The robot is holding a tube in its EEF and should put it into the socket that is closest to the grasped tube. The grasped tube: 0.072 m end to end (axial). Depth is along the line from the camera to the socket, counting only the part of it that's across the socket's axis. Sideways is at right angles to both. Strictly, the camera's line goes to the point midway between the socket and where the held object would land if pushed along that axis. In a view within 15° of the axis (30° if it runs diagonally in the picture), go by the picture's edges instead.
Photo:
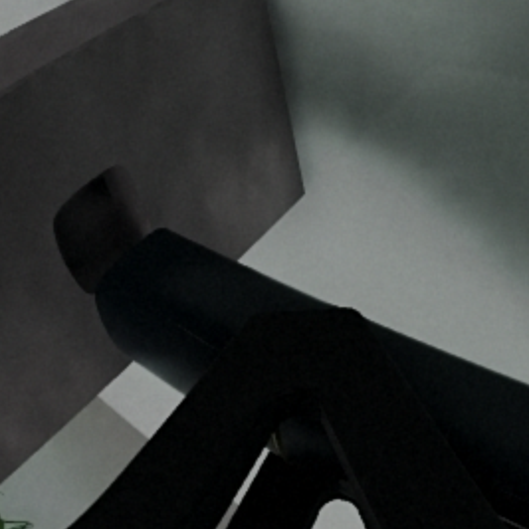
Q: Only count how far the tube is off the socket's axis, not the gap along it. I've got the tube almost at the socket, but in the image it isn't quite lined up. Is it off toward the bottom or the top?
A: bottom
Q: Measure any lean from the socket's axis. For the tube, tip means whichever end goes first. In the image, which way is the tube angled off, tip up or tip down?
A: Tip up
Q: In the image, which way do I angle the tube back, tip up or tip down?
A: Tip down
